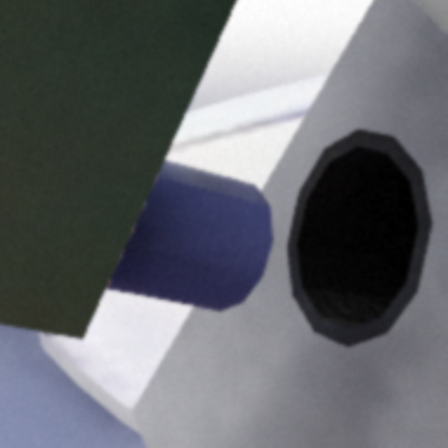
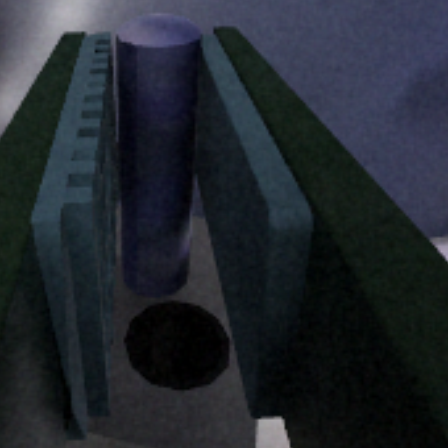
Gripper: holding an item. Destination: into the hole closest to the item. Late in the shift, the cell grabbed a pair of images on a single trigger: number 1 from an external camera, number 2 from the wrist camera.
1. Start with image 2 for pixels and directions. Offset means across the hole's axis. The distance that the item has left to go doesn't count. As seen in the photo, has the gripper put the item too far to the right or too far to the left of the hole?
It has put it too far to the left.

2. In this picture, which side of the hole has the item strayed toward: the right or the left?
It has strayed toward the left.

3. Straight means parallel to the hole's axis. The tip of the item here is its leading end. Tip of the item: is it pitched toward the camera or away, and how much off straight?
Away, 5.0°

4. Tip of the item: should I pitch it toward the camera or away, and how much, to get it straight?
Toward, 5.0°

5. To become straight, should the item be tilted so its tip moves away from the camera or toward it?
It should be tilted so its tip moves toward the camera.
